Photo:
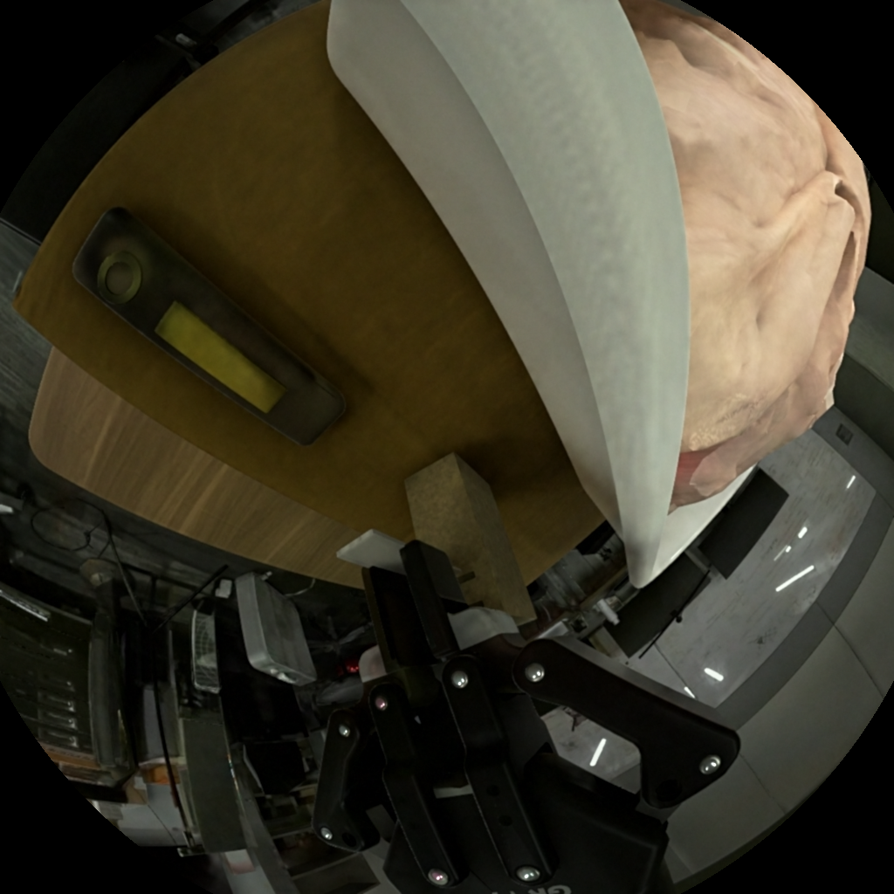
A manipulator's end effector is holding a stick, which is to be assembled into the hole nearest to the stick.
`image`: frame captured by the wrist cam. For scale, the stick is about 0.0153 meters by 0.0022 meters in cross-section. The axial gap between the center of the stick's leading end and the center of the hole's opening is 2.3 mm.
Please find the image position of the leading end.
[449, 577]
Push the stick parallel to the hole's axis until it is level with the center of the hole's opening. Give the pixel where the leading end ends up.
[452, 577]
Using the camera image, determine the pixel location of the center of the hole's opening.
[457, 581]
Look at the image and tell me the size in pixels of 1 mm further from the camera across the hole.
2.1
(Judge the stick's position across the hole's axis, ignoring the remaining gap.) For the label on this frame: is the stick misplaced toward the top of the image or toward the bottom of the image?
Top
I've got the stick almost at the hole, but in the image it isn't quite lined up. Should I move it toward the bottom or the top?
bottom
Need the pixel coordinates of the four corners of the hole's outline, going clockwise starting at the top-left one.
[440, 584], [473, 570], [476, 577], [441, 591]
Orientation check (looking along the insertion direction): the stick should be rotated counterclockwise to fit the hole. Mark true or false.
False
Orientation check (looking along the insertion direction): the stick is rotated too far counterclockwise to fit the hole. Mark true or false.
True
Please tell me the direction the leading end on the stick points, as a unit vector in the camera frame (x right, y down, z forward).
[0.50, 0.46, 0.73]
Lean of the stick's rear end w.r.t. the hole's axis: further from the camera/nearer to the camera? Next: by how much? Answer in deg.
0 deg
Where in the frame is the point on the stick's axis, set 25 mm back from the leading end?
[414, 565]
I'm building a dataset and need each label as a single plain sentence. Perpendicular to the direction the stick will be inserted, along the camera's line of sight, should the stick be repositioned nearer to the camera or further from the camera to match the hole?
It should be repositioned nearer to the camera.
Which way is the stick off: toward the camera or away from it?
Away from the camera, 2.8 mm.
